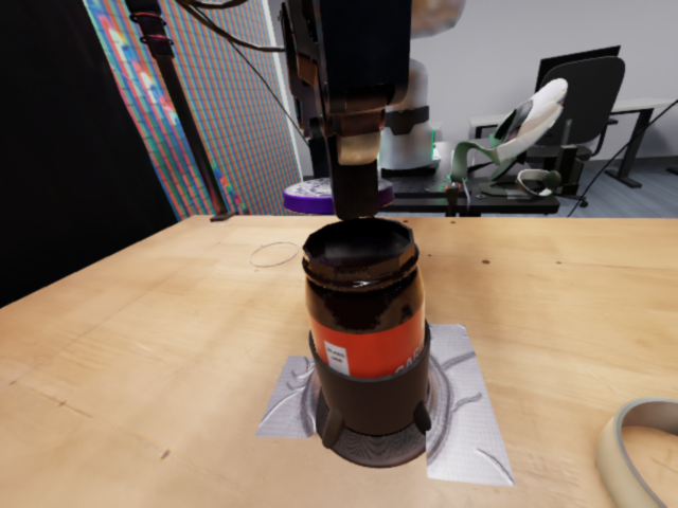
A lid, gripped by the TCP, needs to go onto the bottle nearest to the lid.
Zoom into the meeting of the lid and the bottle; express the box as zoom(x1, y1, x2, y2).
zoom(220, 110, 460, 350)
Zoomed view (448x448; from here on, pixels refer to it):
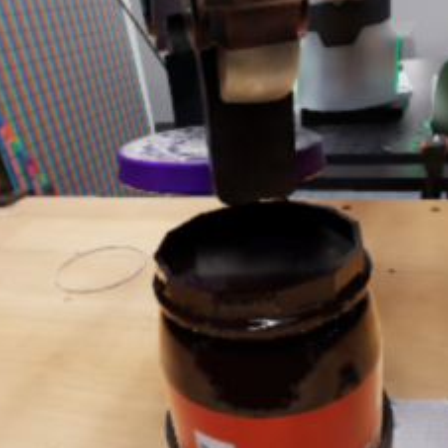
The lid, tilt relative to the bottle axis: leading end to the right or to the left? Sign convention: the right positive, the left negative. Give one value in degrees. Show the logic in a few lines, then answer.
Leading end at (221, 167)
10 mm back along its center line: (219, 136)
If it were straight, that would be at (217, 137)
The difference has a component of 2.3 px to the right
At about 3.14 px/mm, that's 2.3 / 3.14 = 0.7 mm
Its tail end leans asin(0.7 / 10) = 4° that way, so its leading end points to the left
Answer: -4
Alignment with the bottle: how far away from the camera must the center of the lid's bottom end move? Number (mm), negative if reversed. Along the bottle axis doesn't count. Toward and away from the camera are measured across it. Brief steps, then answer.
Leading end at (221, 167), bottle at (256, 238)
Gap along the axis ≈ 13.8 mm
Pushed straight on, it lands at (226, 206)
Its miss has a component of 35.3 px further from the camera
Scale that way ≈ 1.27 px/mm
Offset = 35.3 / 1.27 = 27.8 mm
Answer: -27.8
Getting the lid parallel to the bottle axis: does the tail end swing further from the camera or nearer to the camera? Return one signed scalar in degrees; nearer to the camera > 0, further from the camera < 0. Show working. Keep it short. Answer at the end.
If it were straight, the lid would be seen about 73° from end-on
It's seen about 78° from end-on
Its tail end leans 78 - 73 = 5° further from the camera, so its leading end points nearer to the camera
Answer: 5
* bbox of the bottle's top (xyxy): [154, 198, 363, 294]
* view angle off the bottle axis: 64°
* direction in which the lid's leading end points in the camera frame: [0.06, 0.91, 0.40]
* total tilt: 7°
